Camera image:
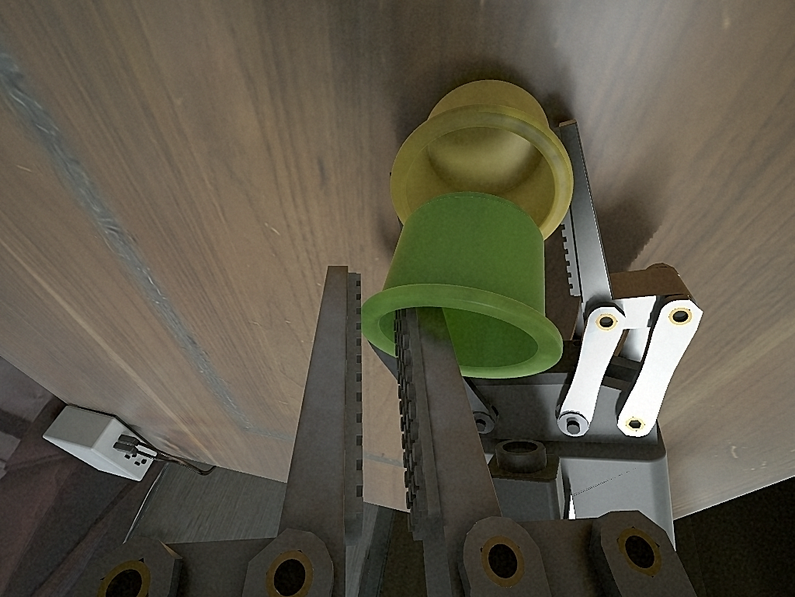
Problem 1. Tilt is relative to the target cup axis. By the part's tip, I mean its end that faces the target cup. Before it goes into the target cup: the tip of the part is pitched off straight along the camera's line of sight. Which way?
Toward the lens
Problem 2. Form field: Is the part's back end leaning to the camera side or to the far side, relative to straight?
The back end leans 12.8° to the far side.
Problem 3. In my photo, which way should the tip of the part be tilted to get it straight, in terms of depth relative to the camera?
Away from the camera
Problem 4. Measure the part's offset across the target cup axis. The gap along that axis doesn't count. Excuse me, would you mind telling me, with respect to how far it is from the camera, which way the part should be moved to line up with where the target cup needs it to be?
Nearer the camera
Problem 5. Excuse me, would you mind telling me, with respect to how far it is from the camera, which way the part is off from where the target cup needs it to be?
Too far from the camera
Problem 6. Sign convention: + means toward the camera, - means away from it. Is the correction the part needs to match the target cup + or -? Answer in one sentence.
The correction is +.
